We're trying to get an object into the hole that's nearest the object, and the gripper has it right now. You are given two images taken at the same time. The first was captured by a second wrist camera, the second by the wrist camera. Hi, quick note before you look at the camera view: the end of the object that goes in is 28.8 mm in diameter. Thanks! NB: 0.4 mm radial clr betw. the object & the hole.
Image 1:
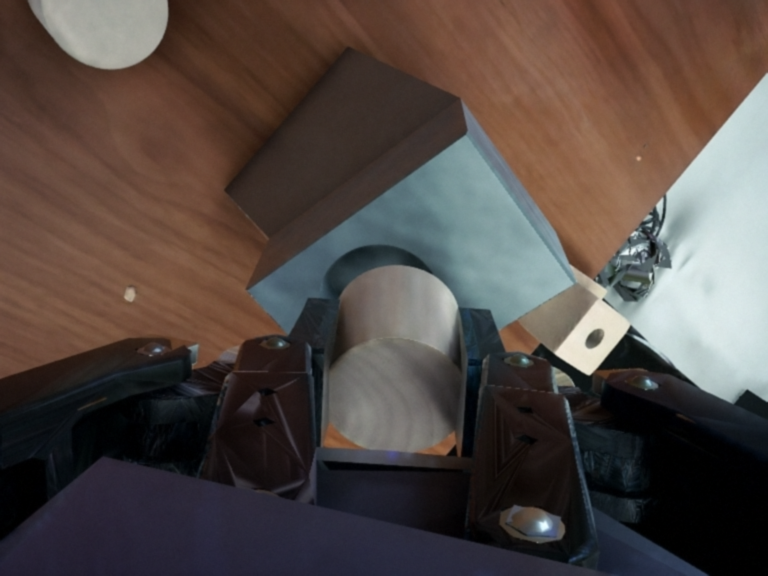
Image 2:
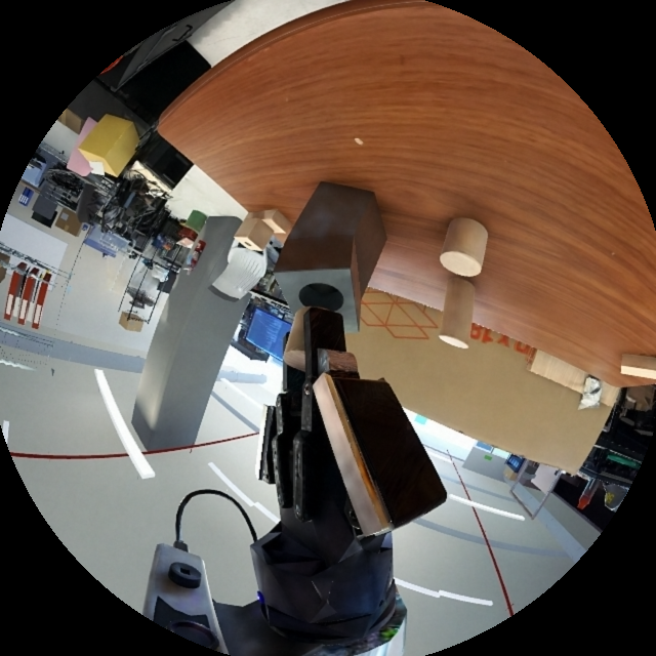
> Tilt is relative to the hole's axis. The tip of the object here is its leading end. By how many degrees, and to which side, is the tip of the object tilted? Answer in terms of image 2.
3° to the right
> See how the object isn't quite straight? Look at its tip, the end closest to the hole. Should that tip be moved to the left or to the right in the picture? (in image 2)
Left
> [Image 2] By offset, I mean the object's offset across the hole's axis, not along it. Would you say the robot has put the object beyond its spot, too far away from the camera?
Yes
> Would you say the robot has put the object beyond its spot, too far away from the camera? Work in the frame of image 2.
Yes
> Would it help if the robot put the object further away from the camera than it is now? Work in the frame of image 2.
No
